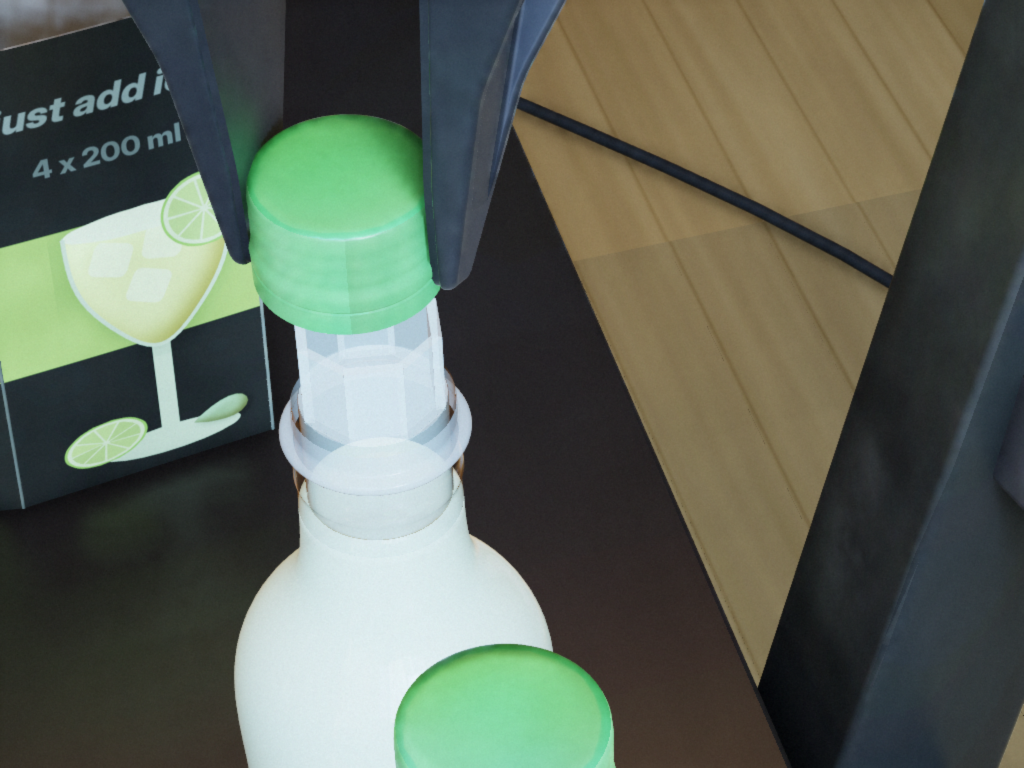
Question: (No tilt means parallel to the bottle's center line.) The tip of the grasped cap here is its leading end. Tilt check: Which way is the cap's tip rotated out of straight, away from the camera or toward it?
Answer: The tip is rotated 3° away from the camera.
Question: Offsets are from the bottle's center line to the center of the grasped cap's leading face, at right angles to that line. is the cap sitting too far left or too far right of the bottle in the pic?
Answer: too far left
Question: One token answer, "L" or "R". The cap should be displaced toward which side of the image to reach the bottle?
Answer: R
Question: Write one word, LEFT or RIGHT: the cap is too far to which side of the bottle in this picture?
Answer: LEFT
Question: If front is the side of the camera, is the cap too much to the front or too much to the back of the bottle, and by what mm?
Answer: Too much to the back, 3.6 mm.
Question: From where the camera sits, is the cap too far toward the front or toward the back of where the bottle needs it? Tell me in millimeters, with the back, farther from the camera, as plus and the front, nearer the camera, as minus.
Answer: +3.6 mm
